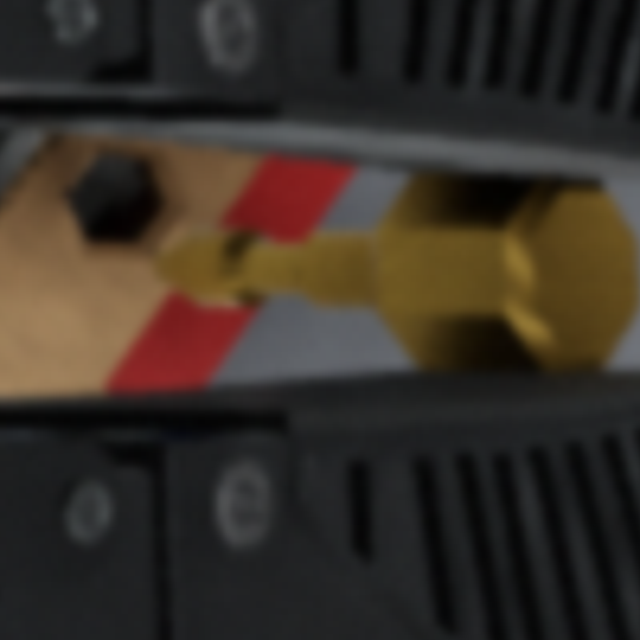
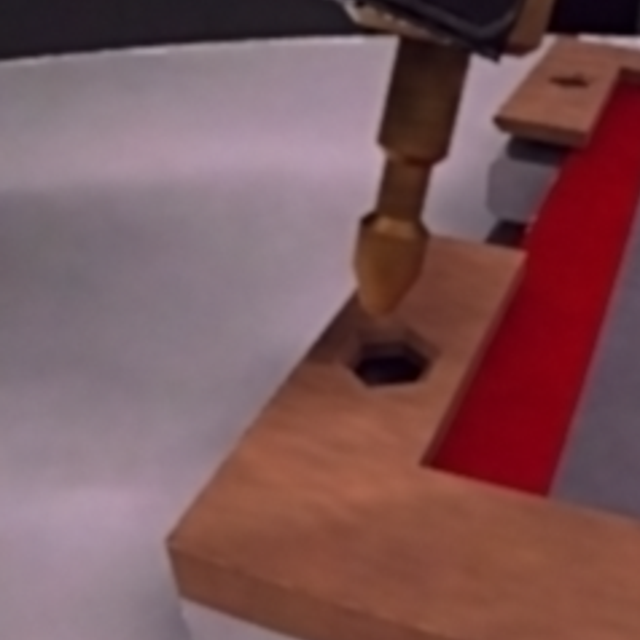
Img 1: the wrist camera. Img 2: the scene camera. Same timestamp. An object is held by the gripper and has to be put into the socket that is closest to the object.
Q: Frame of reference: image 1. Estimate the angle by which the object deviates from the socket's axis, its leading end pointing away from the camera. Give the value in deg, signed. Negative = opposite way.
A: -10
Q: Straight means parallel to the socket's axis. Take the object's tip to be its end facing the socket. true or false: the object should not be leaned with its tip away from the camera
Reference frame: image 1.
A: false
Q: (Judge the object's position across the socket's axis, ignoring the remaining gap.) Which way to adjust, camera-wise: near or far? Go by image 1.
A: Far.
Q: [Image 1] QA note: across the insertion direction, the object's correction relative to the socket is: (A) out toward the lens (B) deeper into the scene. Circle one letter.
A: B
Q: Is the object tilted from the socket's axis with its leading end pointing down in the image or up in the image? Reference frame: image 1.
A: down
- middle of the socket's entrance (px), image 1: [125, 202]
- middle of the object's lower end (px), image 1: [162, 266]
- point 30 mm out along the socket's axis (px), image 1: [390, 285]
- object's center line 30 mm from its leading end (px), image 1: [509, 273]
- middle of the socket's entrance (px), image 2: [388, 355]
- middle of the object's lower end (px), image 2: [376, 311]
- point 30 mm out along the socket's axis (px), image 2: [395, 42]
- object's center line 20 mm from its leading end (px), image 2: [427, 81]
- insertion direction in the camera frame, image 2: [-0.06, 0.83, 0.56]
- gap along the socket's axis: 7.5 mm
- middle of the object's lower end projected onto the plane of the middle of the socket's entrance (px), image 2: [376, 380]
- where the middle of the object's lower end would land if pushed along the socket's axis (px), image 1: [99, 245]
